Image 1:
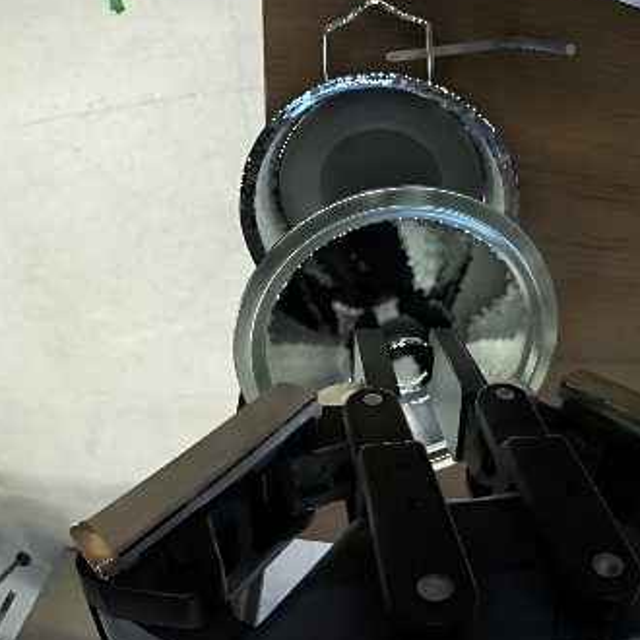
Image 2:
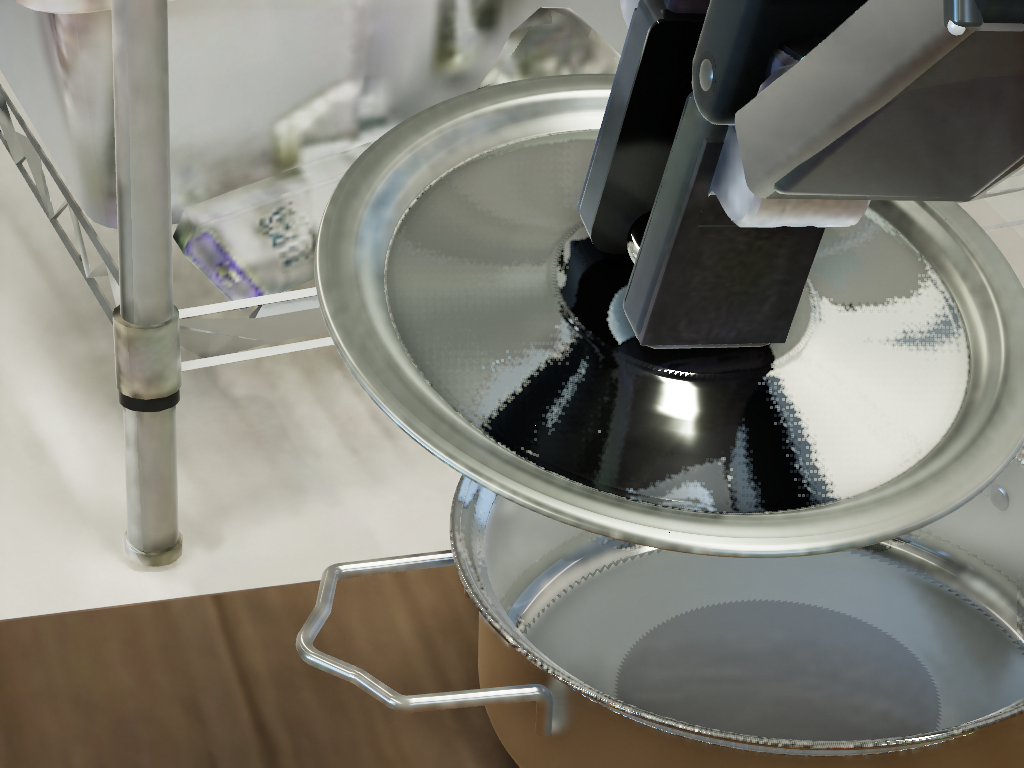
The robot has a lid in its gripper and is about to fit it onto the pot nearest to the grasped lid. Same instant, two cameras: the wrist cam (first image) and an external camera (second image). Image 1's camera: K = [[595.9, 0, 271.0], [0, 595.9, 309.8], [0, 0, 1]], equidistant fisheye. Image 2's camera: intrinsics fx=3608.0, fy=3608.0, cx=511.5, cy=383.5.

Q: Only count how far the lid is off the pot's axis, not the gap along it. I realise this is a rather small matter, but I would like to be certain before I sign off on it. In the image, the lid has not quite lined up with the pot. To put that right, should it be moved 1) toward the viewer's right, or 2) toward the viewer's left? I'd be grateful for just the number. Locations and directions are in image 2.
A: 1

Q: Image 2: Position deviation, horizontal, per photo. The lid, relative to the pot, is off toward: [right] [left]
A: Left

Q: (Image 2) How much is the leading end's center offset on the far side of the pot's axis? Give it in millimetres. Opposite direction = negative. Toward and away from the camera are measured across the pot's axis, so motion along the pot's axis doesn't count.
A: -16.5

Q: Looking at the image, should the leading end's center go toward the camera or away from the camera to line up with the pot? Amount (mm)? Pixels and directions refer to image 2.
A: 16.5 mm away

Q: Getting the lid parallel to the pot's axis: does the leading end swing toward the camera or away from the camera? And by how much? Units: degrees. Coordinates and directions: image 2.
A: 7 degrees toward

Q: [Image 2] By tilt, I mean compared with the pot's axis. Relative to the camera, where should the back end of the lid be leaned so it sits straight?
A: Away from the camera

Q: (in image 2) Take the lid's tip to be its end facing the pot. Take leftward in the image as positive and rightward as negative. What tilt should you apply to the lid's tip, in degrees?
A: -8°
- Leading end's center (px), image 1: [400, 346]
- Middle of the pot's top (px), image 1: [379, 216]
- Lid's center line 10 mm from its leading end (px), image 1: [406, 364]
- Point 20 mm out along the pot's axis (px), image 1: [377, 239]
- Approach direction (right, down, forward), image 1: [0.18, -0.51, 0.84]
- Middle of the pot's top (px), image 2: [792, 530]
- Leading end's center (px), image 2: [678, 312]
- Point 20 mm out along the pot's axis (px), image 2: [803, 414]
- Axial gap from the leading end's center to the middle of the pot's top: 45.3 mm
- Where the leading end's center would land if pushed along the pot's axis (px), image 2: [659, 586]
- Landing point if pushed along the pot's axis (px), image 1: [400, 277]

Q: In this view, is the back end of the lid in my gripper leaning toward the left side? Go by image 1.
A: No

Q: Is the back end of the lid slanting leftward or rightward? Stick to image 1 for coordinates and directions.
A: It slants rightward.
